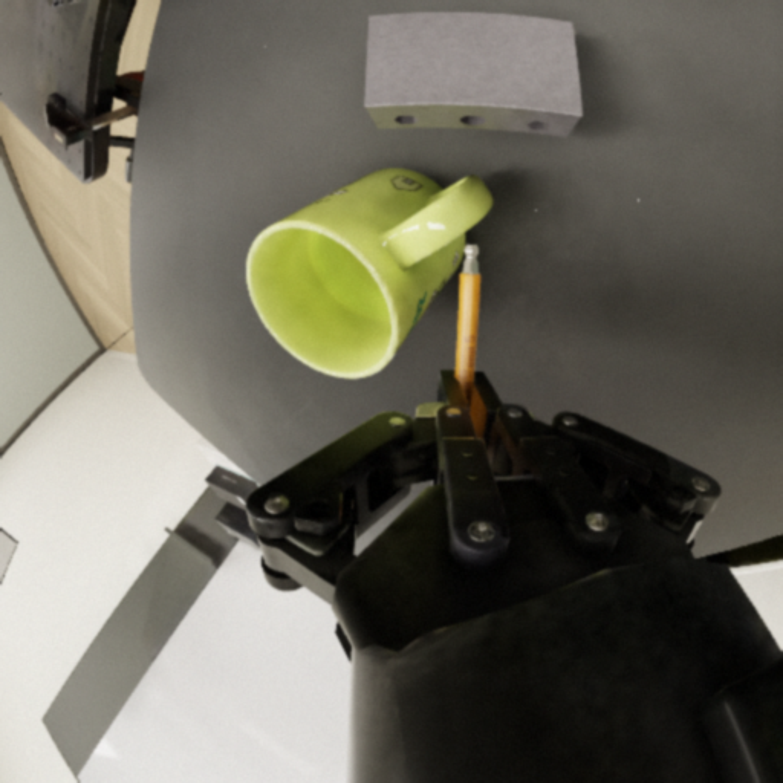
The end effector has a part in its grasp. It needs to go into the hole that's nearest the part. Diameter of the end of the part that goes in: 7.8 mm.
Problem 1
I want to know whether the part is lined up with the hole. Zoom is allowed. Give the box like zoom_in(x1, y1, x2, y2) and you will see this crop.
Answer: zoom_in(360, 50, 680, 370)
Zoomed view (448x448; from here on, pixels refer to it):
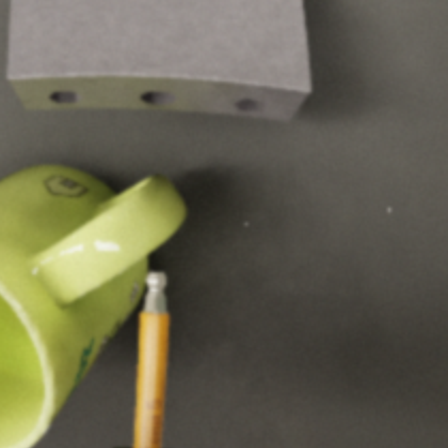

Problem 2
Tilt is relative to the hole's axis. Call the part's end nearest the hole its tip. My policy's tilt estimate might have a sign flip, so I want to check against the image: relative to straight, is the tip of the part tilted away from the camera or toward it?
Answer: The tip is tilted toward the camera.

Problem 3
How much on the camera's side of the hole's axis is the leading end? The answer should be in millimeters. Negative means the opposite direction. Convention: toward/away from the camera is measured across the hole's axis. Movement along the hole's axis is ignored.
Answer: 1.5

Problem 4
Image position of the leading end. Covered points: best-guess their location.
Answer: (156, 272)

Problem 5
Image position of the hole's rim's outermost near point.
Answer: (158, 91)

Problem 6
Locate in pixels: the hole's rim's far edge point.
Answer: (158, 104)

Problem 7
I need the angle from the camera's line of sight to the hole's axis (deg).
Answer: 67°

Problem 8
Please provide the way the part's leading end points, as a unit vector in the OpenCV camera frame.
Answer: [0.00, -0.93, -0.37]

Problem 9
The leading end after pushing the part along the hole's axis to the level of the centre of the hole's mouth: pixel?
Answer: (158, 96)

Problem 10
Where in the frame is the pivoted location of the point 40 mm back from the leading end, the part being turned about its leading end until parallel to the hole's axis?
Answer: (149, 419)
